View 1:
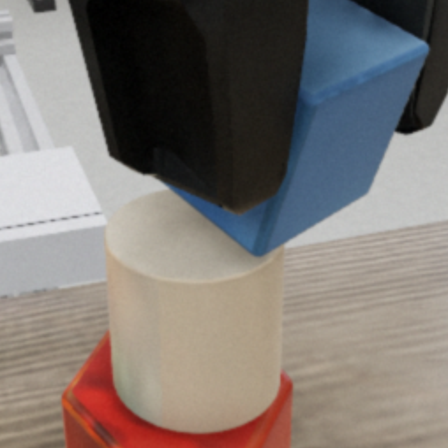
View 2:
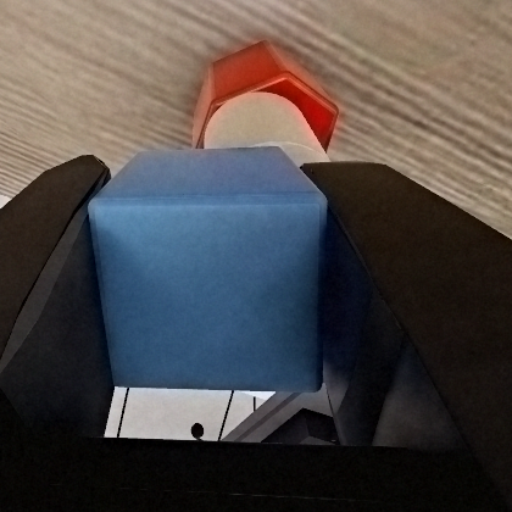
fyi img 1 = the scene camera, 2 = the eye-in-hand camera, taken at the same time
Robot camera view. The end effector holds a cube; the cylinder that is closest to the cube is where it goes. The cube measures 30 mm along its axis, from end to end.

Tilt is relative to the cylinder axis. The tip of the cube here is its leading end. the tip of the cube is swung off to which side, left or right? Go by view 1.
left
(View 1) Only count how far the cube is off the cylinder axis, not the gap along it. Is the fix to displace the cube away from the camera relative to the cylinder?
No
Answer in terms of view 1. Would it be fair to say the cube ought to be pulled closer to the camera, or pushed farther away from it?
pulled
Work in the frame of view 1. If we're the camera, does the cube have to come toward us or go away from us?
toward us
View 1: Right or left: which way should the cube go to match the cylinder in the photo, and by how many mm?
Left, 9 mm
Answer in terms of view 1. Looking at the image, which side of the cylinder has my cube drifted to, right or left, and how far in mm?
Right, 9 mm
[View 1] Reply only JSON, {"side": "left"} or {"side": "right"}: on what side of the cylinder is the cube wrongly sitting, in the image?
{"side": "right"}
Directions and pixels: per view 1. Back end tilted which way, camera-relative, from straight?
Toward the camera.
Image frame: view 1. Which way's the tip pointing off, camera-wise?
Away from the camera.
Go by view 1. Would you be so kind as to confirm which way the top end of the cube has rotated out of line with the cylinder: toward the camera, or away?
Toward
